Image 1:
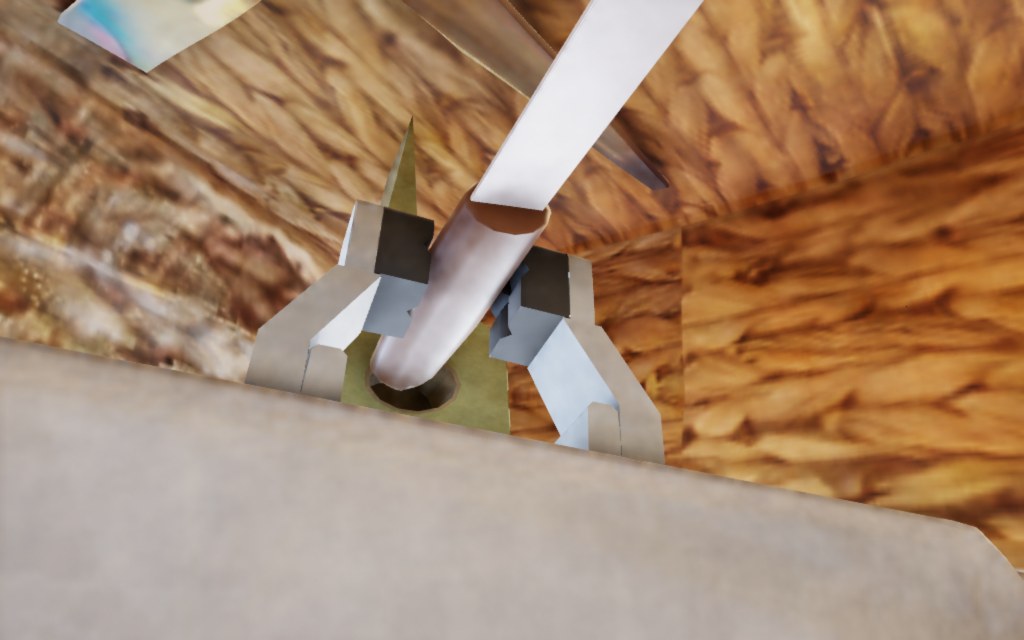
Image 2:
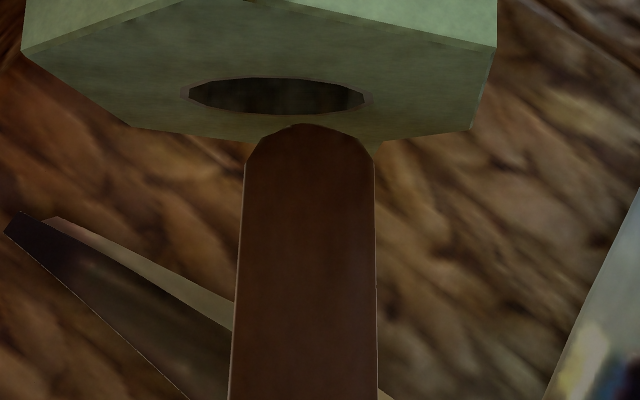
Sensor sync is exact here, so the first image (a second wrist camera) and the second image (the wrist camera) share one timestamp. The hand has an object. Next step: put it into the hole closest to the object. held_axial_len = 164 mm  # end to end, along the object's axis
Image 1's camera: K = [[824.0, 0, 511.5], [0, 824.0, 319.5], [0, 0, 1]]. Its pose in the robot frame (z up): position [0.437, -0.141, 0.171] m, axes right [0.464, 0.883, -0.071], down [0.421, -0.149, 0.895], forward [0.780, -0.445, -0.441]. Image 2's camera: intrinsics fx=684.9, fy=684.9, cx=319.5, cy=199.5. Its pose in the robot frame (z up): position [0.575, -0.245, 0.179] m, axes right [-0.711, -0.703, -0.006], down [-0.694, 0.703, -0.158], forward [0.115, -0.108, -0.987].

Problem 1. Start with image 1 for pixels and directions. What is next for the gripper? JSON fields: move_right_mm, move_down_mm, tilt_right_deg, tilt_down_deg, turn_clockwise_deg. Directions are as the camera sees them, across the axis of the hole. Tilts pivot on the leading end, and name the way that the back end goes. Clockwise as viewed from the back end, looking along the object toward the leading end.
{"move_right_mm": 4.7, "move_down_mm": 0.6, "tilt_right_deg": 1, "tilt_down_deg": -2, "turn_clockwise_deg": 0}
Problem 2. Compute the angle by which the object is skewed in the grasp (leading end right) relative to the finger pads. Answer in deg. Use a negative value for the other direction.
0
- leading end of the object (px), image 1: (400,371)
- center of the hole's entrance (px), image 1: (413,381)
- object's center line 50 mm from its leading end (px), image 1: (452,293)
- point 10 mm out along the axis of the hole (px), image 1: (423,368)
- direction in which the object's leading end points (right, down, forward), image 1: [-0.32, 0.36, 0.87]
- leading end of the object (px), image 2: (309,135)
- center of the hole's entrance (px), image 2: (274,97)
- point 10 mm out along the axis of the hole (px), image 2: (269,173)
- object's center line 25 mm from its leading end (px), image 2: (303,333)
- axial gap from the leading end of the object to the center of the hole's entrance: 4.7 mm
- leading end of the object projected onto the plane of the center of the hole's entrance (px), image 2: (311,100)
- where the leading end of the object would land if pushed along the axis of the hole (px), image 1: (396,377)
